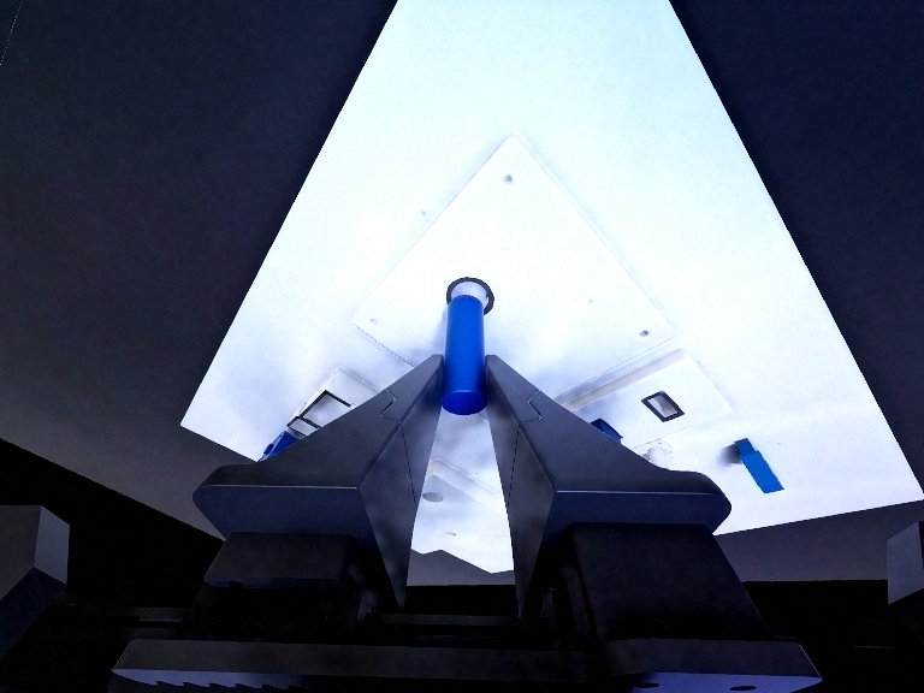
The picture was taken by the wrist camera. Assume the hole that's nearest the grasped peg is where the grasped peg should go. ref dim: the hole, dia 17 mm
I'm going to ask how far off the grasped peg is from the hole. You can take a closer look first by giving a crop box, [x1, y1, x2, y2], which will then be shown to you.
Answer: [370, 240, 560, 430]
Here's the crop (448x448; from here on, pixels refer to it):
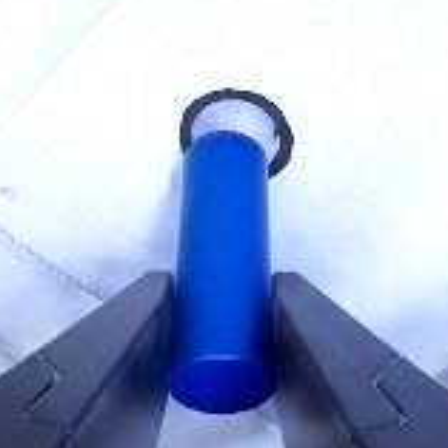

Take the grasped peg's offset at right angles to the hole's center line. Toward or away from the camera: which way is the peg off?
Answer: Away from the camera

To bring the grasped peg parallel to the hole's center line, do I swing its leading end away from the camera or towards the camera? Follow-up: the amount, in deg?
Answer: away, 7°

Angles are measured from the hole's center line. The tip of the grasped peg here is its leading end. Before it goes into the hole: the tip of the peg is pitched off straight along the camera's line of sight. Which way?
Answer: Toward the lens

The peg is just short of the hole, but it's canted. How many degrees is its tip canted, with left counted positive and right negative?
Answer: +8°

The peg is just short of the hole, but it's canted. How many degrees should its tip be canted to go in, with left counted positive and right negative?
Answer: -8°

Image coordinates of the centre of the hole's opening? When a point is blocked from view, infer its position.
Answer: [234, 139]

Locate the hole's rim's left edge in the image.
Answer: [190, 129]

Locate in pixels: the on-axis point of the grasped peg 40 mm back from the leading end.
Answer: [223, 335]

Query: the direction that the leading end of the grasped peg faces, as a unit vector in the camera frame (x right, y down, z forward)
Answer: [0.01, -0.75, 0.67]

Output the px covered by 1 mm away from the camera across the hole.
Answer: 4.5

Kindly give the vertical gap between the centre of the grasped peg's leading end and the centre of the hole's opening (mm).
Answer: 5 mm

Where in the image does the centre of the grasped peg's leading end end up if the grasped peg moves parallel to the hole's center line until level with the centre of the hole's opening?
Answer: [228, 148]

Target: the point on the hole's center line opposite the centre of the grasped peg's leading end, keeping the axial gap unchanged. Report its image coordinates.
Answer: [231, 153]

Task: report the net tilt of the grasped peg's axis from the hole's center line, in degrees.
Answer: 11°
